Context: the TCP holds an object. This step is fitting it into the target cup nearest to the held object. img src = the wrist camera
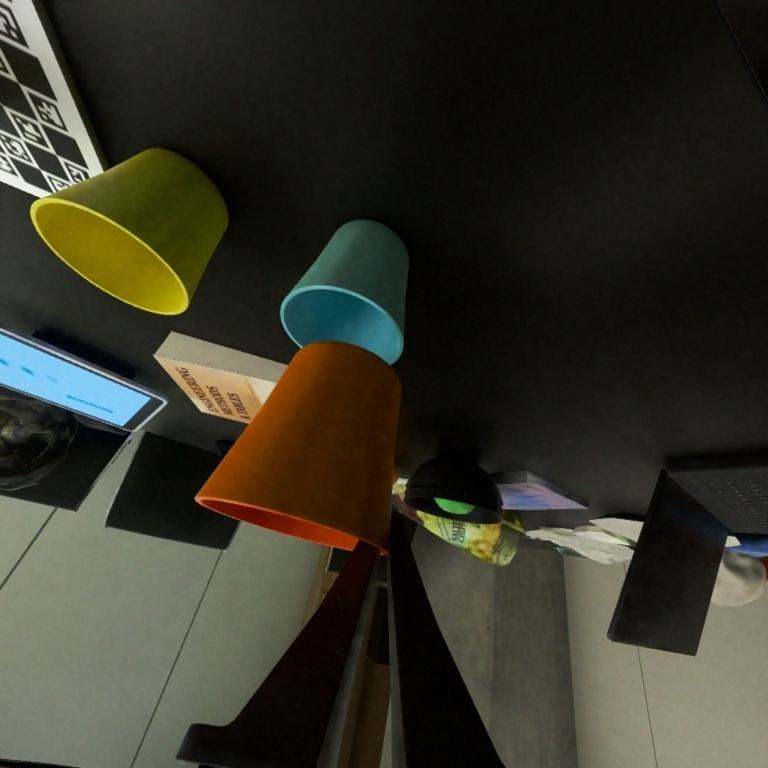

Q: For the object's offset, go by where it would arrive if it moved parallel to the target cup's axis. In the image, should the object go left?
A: Yes
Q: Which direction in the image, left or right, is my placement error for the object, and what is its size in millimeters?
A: Right, 11 mm
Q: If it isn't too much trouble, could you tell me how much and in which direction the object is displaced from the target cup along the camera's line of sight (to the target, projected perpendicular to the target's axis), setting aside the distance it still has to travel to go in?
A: 12 mm toward the camera
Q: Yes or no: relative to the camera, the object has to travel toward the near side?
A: No
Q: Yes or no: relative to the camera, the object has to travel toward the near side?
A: No
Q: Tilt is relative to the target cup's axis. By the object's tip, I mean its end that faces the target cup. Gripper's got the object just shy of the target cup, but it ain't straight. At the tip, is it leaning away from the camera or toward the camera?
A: Away
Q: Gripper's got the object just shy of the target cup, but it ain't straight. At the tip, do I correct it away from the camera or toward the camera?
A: Toward
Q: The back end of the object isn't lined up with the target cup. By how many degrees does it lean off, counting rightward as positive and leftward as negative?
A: -2°
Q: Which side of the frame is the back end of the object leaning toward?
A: Left
